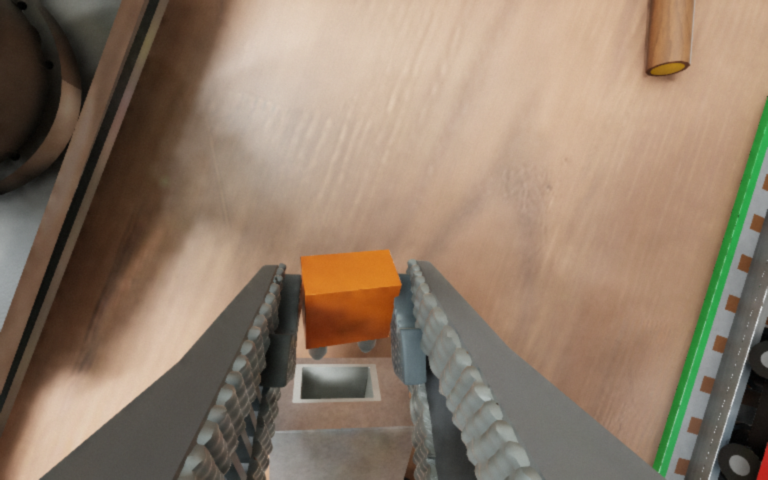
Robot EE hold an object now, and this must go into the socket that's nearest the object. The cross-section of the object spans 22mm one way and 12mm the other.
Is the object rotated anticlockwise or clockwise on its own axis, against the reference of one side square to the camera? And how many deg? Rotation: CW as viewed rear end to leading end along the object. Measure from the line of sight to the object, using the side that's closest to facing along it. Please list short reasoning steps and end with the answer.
Across its leading end, its midline runs from (310, 356) to (372, 346)
Square to the camera, that would run from (310, 348) to (373, 353)
So it's rolled about 15° anticlockwise
=> 15° anticlockwise
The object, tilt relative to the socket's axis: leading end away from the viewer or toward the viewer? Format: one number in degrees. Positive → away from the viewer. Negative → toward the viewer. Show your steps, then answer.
Leading end at (341, 351)
30 mm back along its center line: (348, 286)
If it were straight, that would be at (352, 265)
The difference has a component of 17.6 px toward the viewer
At about 2.14 px/mm, that's 17.6 / 2.14 = 8.2 mm
Its rear end leans asin(8.2 / 30) = 16° that way, so its leading end points away from the viewer
=> +16
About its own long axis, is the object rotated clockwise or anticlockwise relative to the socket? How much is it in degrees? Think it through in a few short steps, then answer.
Across its leading end, its midline runs from (310, 356) to (372, 346)
Matched to the socket, that would run from (309, 352) to (373, 350)
So it's rolled about 8° anticlockwise
=> 8° anticlockwise
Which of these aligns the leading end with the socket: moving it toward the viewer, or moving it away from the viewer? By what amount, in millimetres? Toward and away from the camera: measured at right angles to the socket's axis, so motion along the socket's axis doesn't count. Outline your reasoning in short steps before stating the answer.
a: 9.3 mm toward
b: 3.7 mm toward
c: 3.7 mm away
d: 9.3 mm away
Leading end at (341, 351), socket at (337, 381)
Gap along the axis ≈ 16.9 mm
Pushed straight in, it lands at (337, 391)
Its miss has a component of 9.3 px toward the viewer
Scale that way ≈ 2.51 px/mm
Offset = 9.3 / 2.51 = 3.7 mm
=> c
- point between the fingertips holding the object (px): (346, 283)
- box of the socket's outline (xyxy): [300, 366, 373, 399]
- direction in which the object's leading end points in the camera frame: [-0.13, 0.73, 0.67]
